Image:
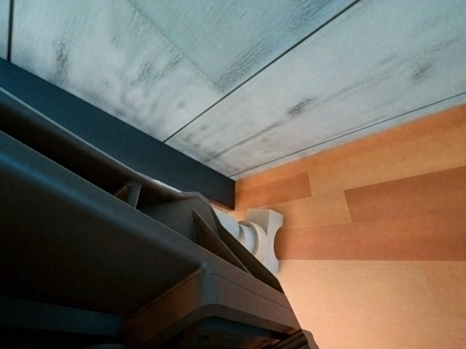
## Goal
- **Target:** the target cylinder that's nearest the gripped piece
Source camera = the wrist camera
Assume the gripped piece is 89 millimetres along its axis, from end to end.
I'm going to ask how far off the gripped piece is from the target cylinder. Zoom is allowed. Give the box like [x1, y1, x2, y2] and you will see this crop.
[180, 180, 280, 280]
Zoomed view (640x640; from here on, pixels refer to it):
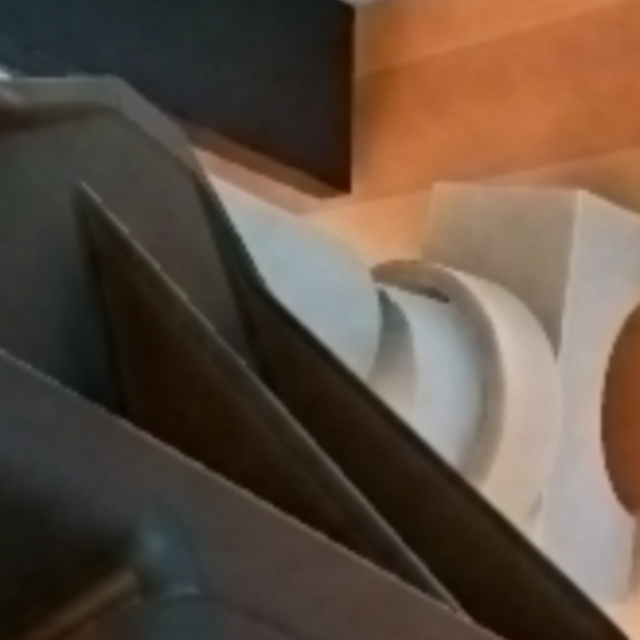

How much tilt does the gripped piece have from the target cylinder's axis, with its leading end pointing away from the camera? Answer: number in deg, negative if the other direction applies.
15

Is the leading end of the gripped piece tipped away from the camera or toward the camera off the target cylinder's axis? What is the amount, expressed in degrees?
Away, 15°

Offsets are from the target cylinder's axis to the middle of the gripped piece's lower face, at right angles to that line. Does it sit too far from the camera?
Yes.

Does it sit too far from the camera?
Yes.

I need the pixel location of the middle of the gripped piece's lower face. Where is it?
(289, 326)

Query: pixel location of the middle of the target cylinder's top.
(335, 381)

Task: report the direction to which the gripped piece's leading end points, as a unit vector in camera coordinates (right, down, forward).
[0.43, 0.40, 0.81]

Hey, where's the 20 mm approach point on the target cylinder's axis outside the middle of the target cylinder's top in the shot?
(234, 362)

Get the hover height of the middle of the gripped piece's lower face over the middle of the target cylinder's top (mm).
5.3 mm

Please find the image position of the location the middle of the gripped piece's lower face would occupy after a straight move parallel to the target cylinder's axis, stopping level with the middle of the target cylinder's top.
(314, 332)
